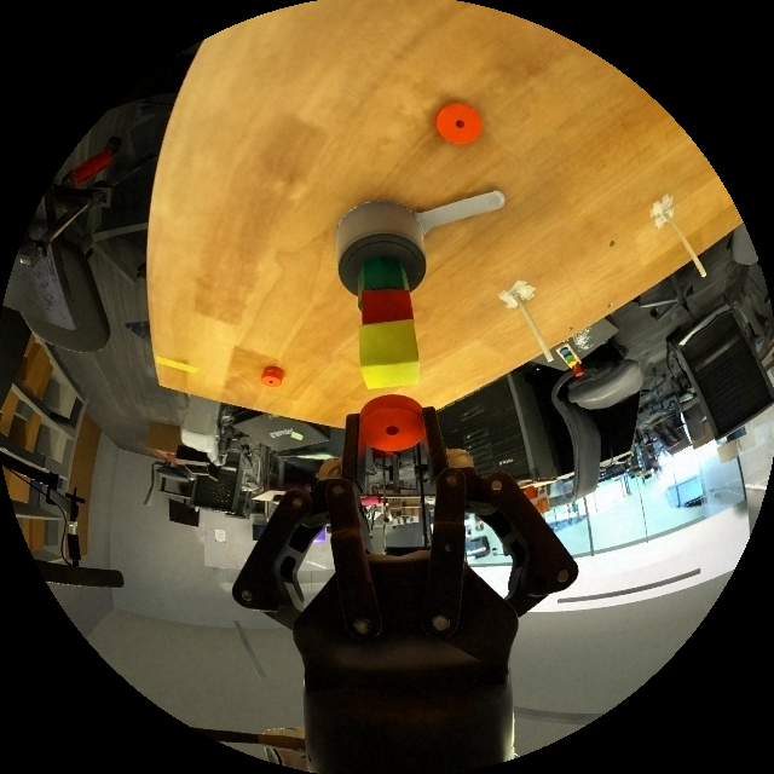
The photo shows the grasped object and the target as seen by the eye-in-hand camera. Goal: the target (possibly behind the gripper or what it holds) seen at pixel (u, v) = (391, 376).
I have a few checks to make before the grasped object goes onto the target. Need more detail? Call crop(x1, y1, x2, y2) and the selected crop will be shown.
crop(310, 340, 450, 480)
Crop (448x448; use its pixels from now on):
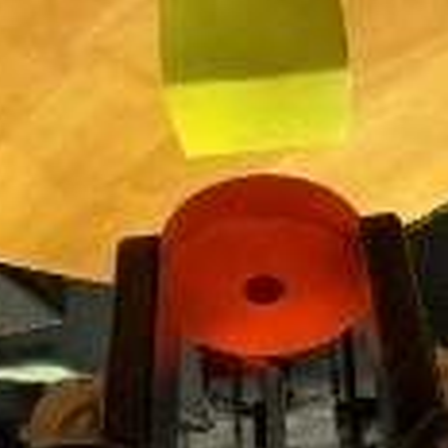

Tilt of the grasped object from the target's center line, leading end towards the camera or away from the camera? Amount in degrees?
away, 21°

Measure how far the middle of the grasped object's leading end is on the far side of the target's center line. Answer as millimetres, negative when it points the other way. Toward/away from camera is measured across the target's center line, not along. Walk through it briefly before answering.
Leading end at x=263, y=248, target at x=261, y=118
Gap along the axis ≈ 27.3 mm
Pushed straight on, it lands at x=252, y=112
Its miss has a component of 6.0 px towards the camera
Scale that way ≈ 2.71 px/mm
Offset = 6.0 / 2.71 = 2.2 mm
So: -2.2

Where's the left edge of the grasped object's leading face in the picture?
x=159, y=255

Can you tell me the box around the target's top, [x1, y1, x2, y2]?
[159, 67, 351, 161]

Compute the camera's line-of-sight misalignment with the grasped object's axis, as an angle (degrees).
47°

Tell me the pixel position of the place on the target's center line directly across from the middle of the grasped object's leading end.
x=273, y=252

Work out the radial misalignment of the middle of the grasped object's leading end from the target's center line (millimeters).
2.8 mm
